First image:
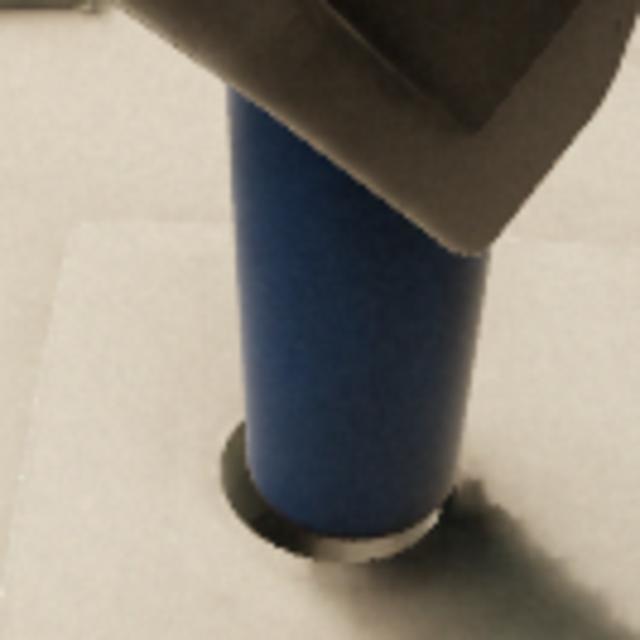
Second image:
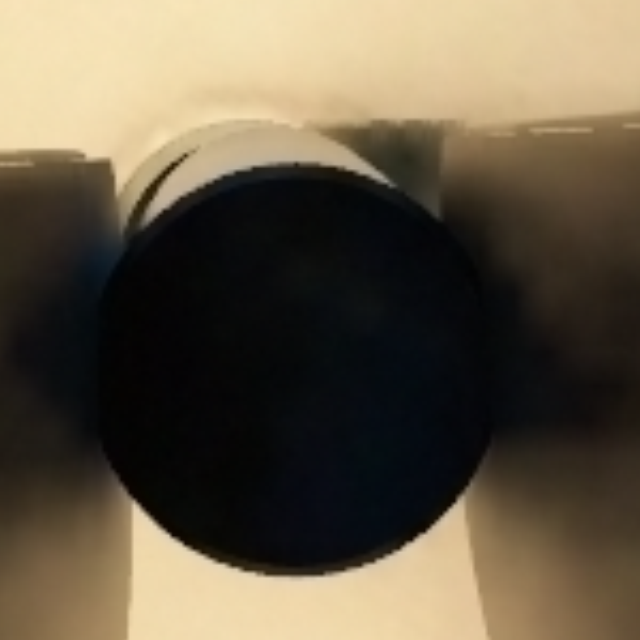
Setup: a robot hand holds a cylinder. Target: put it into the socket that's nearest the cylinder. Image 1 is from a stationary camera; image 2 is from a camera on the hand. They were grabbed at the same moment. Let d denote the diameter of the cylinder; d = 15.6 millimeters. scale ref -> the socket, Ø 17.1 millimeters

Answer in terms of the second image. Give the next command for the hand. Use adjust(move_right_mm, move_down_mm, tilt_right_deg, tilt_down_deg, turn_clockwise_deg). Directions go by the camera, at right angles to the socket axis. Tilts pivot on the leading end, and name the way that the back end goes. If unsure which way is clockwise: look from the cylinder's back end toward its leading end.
adjust(-1.5, 0.3, -1, -6, 0)
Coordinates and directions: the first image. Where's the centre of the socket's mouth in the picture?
(334, 470)
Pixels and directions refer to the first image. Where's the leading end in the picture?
(353, 457)
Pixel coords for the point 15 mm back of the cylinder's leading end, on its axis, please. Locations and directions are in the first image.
(359, 311)
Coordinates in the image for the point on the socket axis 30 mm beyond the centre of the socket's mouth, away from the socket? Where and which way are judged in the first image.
(377, 129)
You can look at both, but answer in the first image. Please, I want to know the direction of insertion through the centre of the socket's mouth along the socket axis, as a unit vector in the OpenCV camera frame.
[-0.09, 0.62, 0.78]
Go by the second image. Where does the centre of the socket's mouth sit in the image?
(247, 265)
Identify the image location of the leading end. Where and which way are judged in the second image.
(272, 260)
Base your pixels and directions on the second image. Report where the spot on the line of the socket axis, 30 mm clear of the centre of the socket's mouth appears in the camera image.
(237, 258)
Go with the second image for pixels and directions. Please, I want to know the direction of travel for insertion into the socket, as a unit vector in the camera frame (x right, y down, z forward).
[0.03, 0.07, 1.00]
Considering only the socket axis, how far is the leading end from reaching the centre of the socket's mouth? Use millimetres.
3 mm
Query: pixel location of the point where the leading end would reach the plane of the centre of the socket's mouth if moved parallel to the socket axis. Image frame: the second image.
(273, 260)
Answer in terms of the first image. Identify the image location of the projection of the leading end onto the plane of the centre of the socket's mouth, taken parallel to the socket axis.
(349, 481)
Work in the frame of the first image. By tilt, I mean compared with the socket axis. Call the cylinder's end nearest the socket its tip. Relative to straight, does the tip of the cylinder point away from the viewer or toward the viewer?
away
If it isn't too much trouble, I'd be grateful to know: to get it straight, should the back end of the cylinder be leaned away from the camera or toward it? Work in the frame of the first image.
Away
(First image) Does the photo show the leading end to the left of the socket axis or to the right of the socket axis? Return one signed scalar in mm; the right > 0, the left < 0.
1
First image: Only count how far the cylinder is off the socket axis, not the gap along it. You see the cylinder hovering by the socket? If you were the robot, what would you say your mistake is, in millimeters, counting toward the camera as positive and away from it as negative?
+1 mm
